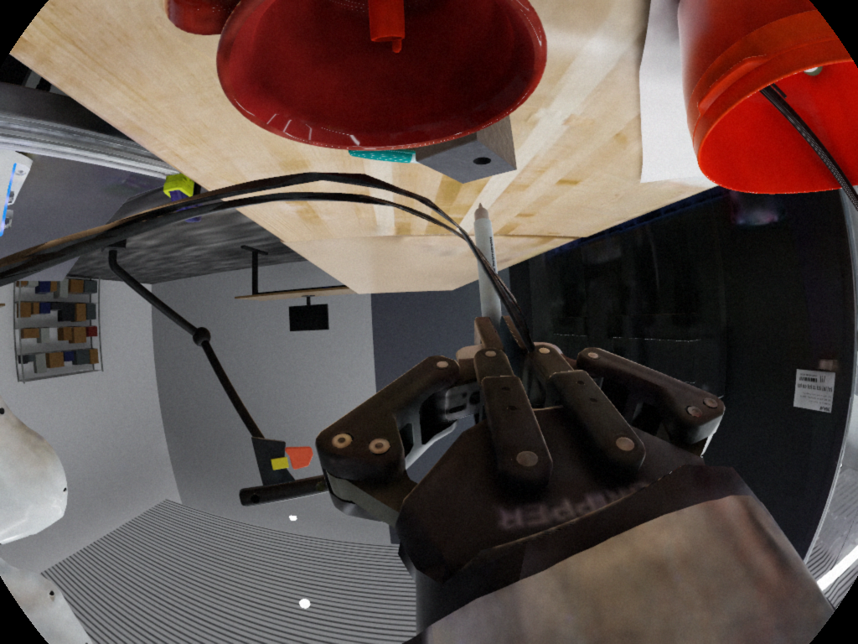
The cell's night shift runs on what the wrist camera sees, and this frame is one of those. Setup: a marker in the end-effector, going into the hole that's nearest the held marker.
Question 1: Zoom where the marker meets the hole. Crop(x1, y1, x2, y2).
crop(390, 140, 540, 290)
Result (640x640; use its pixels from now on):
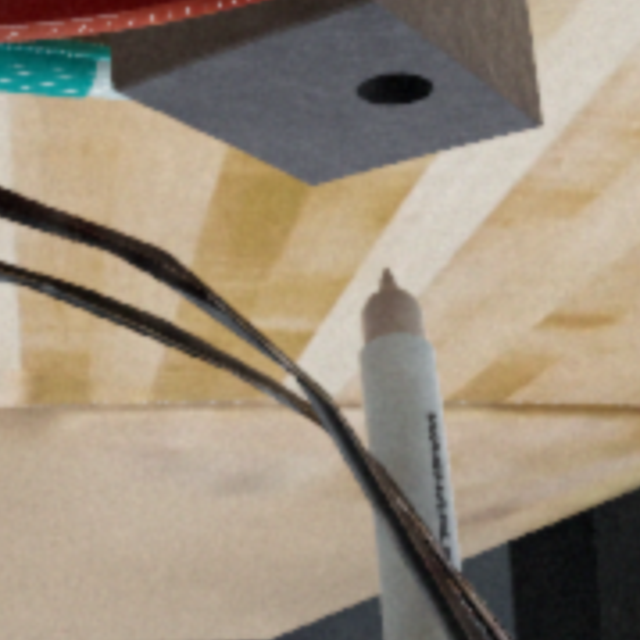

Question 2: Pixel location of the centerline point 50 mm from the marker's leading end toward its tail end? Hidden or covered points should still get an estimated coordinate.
(421, 589)

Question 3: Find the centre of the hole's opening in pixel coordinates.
(394, 89)

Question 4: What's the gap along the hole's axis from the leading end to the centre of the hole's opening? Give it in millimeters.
27.1 mm

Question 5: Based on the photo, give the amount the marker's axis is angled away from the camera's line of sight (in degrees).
53°

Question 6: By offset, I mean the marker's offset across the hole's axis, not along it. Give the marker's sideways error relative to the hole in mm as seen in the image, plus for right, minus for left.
-3.4 mm

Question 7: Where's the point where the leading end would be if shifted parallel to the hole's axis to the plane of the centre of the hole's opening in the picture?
(371, 97)

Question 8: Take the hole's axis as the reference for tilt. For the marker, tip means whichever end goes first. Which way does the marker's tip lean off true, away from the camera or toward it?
Away

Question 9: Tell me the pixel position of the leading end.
(386, 269)

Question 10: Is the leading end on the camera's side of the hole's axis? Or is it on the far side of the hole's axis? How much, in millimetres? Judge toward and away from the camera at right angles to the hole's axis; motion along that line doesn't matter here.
far side, 2.2 mm

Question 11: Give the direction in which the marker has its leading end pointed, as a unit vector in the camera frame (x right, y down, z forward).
[-0.02, -0.95, 0.31]

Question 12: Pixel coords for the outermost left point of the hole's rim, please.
(356, 92)

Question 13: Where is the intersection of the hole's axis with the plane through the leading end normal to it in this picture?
(410, 263)

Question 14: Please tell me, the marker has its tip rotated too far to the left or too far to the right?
Too far to the left.

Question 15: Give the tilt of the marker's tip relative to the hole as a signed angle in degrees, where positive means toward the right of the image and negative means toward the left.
-2°

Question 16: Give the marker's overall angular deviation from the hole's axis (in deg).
19°
